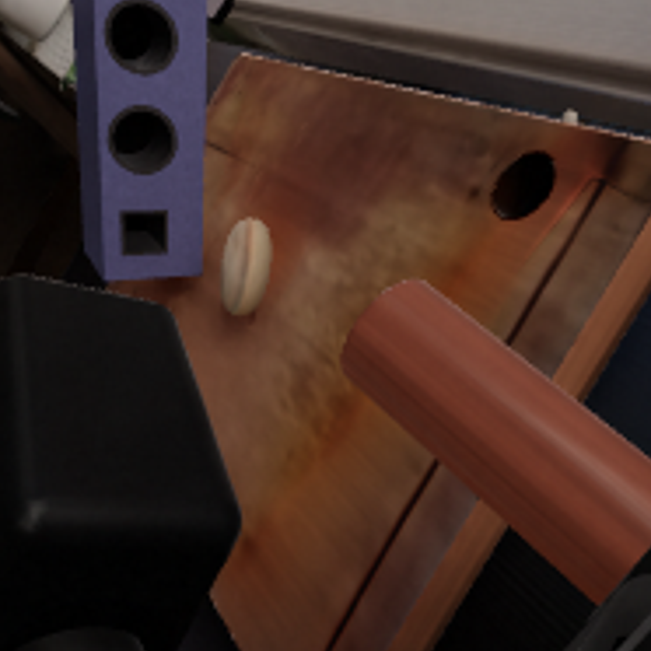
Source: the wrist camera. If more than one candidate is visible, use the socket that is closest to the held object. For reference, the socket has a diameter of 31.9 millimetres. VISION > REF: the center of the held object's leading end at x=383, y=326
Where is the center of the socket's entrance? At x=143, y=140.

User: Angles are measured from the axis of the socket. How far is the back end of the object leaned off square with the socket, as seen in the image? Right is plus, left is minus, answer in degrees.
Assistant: 15.0°

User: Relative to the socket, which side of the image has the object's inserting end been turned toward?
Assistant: Left

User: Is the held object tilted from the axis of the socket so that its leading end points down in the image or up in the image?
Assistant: Up

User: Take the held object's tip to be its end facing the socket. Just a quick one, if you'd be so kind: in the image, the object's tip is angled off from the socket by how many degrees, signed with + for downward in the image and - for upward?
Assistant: -19.1°

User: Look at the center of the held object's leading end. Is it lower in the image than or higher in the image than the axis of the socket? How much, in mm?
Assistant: Higher, 14.1 mm

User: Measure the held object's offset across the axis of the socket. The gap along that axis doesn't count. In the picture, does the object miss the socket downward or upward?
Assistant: It misses upward in the picture.

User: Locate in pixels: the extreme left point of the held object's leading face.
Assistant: x=337, y=354

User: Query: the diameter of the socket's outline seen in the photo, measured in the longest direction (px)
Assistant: 60 px

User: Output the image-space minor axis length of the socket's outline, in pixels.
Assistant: 57 px

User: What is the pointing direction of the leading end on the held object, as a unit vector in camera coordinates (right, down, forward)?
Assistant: [-0.71, -0.60, 0.38]

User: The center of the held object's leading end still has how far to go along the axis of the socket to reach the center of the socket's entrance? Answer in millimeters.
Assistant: Unclear at this size: roughly 272 to 317 mm. A closer look would settle it.

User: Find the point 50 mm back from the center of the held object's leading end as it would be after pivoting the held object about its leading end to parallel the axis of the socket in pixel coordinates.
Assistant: x=510, y=426

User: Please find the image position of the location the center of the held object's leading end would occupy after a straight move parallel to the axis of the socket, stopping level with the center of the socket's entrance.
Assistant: x=115, y=117
